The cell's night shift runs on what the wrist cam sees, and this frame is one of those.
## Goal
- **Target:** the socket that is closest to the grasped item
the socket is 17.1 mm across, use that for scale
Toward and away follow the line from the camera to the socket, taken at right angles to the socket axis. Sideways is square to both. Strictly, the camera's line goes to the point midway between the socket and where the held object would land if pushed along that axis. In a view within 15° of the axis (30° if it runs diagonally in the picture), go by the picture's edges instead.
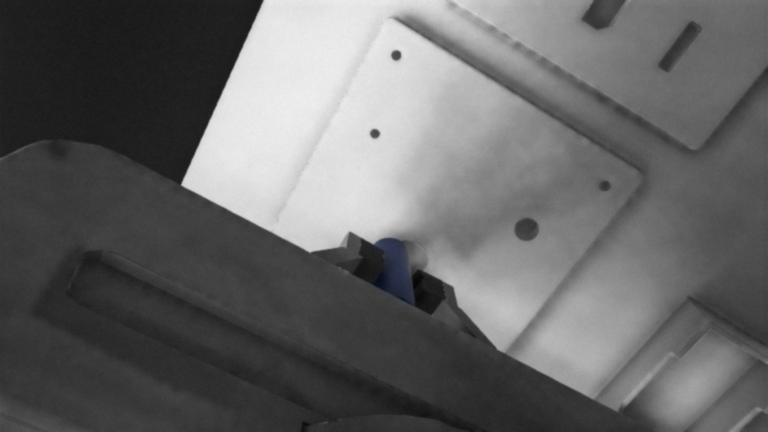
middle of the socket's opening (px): (406, 260)
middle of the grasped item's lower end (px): (388, 255)
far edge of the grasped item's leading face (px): (380, 271)
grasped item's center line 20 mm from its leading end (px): (389, 277)
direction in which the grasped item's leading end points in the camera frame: [0.00, -0.34, 0.94]
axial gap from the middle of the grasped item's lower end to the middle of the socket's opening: 2.1 mm
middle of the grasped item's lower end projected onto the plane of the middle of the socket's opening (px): (389, 254)
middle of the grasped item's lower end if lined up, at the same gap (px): (405, 262)
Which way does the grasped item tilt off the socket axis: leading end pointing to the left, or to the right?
left
